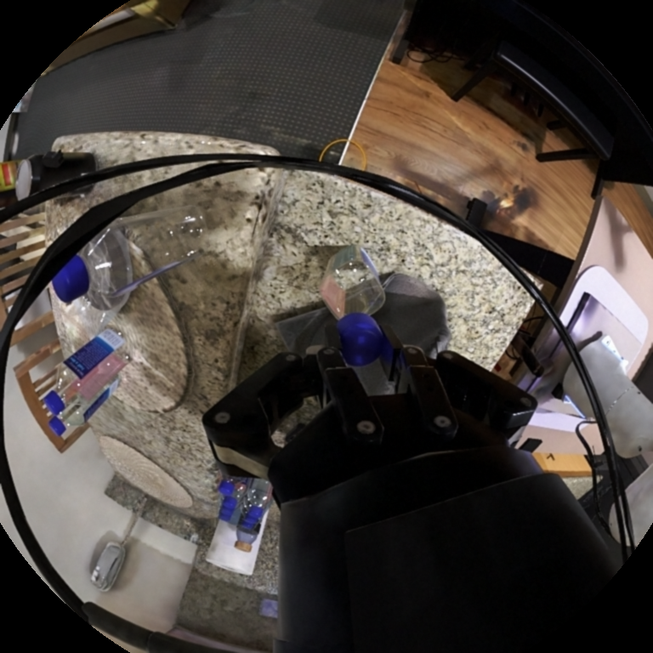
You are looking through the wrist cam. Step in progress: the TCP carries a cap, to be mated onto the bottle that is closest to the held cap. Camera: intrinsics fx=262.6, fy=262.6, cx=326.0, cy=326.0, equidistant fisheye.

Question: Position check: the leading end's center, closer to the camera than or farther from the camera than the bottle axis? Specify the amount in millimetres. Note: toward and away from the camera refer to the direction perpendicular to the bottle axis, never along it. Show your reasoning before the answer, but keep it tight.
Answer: Leading end at (355, 334), bottle at (352, 311)
Gap along the axis ≈ 61.7 mm
Pushed straight on, it lands at (355, 300)
Its miss has a component of 10.6 px closer to the camera
Scale that way ≈ 1.04 px/mm
Offset = 10.6 / 1.04 = 10.2 mm
Final answer: Closer, 10.2 mm

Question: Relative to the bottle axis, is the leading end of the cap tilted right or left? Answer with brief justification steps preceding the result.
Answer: Leading end at (355, 334)
20 mm back along its center line: (361, 348)
If it were straight, that would be at (356, 349)
The difference has a component of 5.4 px right
At about 1.65 px/mm, that's 5.4 / 1.65 = 3.3 mm
Its tail end leans asin(3.3 / 20) = 9° that way, so its leading end points left
Final answer: Left

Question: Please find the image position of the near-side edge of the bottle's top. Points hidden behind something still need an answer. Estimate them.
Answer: (352, 298)

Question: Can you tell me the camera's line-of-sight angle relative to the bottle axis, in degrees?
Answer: 23°
